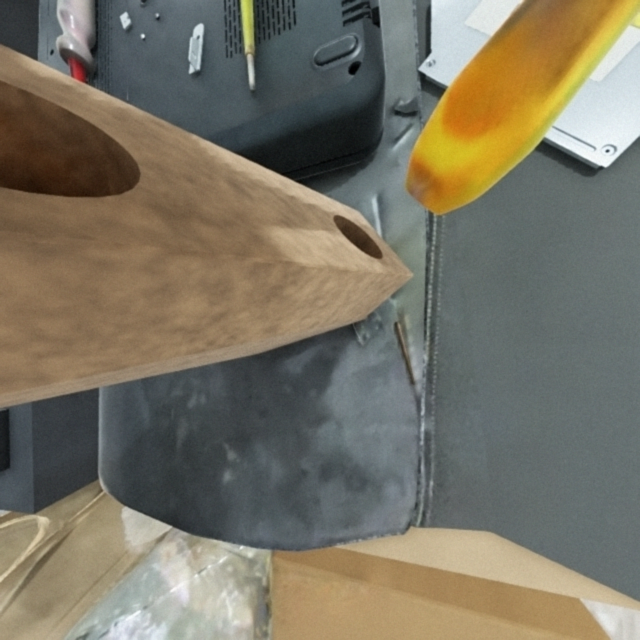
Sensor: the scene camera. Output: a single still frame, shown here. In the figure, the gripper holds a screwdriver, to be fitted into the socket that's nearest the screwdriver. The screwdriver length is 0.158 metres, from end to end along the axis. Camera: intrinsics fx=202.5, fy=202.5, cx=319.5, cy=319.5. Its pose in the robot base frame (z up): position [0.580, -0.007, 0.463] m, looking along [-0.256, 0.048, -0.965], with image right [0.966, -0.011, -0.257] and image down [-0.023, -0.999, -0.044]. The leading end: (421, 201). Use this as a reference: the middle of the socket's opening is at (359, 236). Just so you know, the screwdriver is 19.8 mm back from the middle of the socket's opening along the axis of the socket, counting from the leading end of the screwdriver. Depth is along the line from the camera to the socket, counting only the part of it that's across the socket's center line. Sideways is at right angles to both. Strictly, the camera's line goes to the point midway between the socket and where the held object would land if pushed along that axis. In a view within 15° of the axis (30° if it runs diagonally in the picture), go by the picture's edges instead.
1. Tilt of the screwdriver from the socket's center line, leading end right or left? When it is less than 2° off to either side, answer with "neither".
Right

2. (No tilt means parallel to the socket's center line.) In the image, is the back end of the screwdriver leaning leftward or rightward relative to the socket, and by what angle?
Leftward, 2.9°

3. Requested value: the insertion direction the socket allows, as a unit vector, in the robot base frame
[-0.69, -0.54, -0.48]

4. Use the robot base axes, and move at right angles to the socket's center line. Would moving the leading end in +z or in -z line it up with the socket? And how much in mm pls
-z, 6 mm

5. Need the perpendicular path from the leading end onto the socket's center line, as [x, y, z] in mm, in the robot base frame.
[-3.8, 10.6, -6.5]

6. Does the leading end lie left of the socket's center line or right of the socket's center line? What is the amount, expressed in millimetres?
Right, 8 mm

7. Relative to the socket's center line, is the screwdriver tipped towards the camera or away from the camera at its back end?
Towards

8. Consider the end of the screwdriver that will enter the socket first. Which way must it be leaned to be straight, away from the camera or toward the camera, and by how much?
Toward the camera, 5.6°

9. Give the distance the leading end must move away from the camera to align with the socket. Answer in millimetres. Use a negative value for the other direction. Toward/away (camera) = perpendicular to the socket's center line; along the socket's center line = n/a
10

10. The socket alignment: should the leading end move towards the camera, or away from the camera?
Away

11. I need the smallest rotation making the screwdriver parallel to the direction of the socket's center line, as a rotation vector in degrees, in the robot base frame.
[-3, 5, -1]

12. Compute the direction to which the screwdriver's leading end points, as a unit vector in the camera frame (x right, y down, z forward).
[-0.46, 0.55, 0.69]

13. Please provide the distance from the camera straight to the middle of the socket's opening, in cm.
8.1 cm

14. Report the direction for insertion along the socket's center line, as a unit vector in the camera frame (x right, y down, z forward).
[-0.54, 0.57, 0.62]

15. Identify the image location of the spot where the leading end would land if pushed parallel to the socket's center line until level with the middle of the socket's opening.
(370, 258)
